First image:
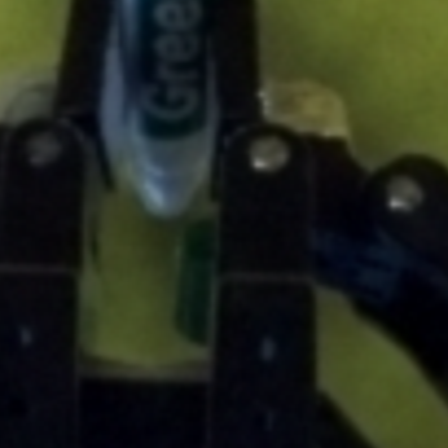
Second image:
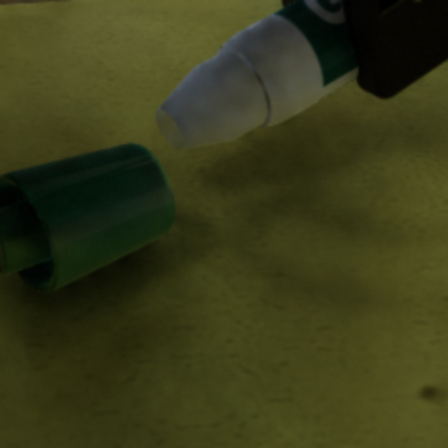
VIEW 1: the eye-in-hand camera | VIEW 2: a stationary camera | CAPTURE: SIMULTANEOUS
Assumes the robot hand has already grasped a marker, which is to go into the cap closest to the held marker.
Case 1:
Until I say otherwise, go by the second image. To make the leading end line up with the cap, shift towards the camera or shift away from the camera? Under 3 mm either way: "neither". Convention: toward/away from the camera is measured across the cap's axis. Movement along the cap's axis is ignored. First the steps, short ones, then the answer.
The second image: leading end at [169, 129], cap at [147, 189]
The first image: leading end at [166, 201], cap at [217, 240]
Let g be the gap along the axis, d the offset away from the second image's camera, and s the offset downward in the second image
s ≈ -8.1 mm
In the second image it looks 7.3 mm out along the axis: 0.88 g - 0.48 d - 0.01 s = 7.3
In the first image it looks -10.3 mm across the axis (right is positive): -0.81 d + 0.59 s = -10.3
Solving: g = 11.9 mm, d = 6.8 mm
Answer: Towards
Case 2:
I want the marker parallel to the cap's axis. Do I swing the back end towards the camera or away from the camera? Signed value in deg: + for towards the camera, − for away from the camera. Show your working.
Leading end at [169, 129]
30 mm back along its center line: [300, 55]
If it were straight, that would be at [299, 86]
The difference has a component of 14.0 px towards the camera
At about 3.28 px/mm, that's 14.0 / 3.28 = 4.3 mm
Its back end leans asin(4.3 / 30) = 8° that way, so its leading end points away from the camera
Answer: -8
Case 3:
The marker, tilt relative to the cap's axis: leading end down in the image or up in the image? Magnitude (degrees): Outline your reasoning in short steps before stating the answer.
Leading end at [169, 129]
30 mm back along its center line: [300, 55]
If it were straight, that would be at [299, 86]
The difference has a component of 28.2 px up in the image
At about 5.45 px/mm, that's 28.2 / 5.45 = 5.2 mm
Its back end leans asin(5.2 / 30) = 10° that way, so its leading end points down in the image
Answer: 10° down
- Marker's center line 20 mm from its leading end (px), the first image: [166, 132]
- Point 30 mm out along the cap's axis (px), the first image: [221, 120]
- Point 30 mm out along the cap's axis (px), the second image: [286, 138]
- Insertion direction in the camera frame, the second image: [-0.73, 0.36, -0.58]
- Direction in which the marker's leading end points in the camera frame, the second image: [-0.74, 0.52, -0.43]
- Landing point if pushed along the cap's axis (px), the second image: [111, 149]
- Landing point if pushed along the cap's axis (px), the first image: [166, 247]
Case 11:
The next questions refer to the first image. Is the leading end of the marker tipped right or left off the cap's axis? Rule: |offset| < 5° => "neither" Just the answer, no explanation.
neither
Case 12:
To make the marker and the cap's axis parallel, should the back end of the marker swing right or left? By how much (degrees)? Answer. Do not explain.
0°
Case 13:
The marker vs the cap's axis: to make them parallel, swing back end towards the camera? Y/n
No
